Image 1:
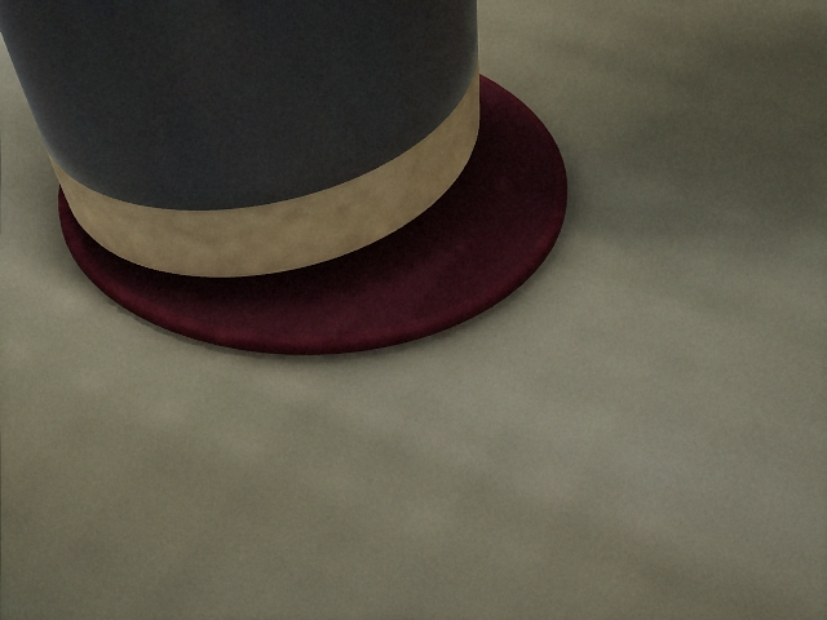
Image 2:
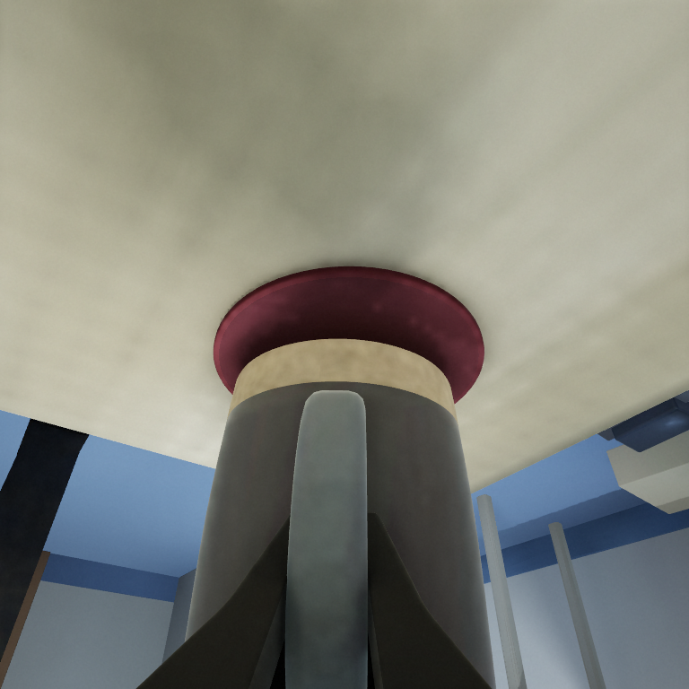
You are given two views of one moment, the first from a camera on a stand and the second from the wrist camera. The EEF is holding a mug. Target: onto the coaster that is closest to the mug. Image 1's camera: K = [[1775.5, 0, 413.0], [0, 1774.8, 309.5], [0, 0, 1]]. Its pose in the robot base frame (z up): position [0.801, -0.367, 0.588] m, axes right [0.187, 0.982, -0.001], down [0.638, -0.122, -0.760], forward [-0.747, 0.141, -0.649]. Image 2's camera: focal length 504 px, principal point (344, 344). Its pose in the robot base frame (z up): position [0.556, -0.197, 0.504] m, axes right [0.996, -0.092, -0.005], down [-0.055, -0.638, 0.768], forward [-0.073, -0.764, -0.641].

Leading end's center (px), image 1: (273, 147)
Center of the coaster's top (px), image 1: (315, 174)
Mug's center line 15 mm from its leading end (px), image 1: (257, 76)
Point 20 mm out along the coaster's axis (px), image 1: (311, 80)
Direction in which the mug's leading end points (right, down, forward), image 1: [0.13, 0.75, 0.64]
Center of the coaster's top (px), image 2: (348, 370)
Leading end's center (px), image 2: (343, 395)
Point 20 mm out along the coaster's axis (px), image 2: (348, 420)
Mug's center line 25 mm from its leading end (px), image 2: (342, 464)
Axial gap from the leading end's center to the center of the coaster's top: 5.4 mm
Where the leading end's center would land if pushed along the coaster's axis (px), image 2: (343, 382)
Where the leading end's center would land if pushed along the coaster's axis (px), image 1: (275, 171)
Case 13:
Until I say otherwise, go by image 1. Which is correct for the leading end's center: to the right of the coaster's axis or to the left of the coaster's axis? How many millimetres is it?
Left, 7.2 mm
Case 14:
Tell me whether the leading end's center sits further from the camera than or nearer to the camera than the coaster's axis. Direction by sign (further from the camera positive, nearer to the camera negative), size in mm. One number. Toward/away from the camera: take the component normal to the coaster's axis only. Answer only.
1.6
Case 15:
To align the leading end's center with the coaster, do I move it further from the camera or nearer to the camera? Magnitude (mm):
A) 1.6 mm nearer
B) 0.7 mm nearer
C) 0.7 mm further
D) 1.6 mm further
A
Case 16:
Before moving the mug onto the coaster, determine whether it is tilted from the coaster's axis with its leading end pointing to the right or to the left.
Right
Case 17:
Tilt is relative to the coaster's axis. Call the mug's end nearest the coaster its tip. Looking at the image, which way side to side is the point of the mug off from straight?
Right
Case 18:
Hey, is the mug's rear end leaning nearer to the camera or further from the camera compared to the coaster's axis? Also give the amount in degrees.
Further, 1°
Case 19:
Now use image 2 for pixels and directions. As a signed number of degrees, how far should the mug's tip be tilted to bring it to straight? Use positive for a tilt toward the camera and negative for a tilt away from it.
-7°
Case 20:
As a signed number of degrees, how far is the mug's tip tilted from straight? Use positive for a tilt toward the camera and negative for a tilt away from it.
+7°
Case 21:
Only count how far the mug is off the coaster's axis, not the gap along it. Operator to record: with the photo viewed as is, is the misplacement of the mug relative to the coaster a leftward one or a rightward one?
Leftward
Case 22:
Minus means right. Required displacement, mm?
-1.7 mm
